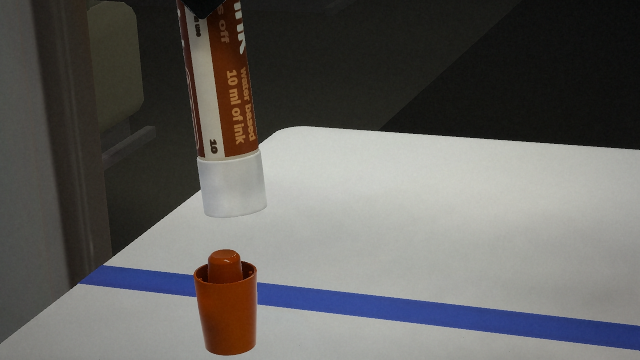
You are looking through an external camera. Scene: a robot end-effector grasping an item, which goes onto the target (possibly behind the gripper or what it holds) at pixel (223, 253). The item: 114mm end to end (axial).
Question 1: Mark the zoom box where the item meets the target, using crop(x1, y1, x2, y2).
crop(120, 120, 350, 350)
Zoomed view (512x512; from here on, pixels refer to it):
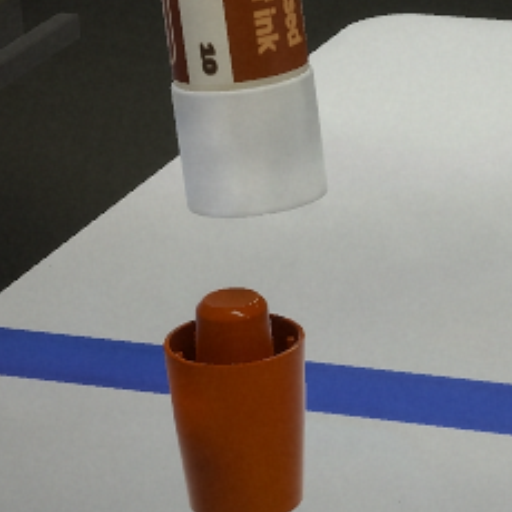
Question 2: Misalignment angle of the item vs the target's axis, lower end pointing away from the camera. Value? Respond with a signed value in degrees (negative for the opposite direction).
-6
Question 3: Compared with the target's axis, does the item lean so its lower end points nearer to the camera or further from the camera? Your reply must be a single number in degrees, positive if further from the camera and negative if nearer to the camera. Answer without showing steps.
-6
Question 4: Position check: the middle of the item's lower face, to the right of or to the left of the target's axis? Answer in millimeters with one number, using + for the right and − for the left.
+4.4
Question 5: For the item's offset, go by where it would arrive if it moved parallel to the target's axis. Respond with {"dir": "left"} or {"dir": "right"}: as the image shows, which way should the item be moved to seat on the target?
{"dir": "left"}
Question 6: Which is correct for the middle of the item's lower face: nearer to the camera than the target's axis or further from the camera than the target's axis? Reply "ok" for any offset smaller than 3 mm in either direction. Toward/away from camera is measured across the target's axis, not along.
Further
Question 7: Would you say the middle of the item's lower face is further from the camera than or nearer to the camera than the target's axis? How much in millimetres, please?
Further, 3.9 mm
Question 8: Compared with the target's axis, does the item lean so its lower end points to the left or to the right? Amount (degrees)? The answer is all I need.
Right, 3°
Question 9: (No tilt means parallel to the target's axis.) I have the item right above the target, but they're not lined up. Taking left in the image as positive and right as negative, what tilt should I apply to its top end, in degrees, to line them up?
-3°
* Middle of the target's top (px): [230, 298]
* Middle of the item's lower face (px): [258, 199]
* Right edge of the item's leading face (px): [328, 190]
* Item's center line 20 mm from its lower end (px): [237, 45]
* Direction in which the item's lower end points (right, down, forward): [0.12, 0.97, 0.23]
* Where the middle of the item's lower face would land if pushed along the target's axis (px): [264, 283]
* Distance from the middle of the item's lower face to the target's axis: 5.9 mm
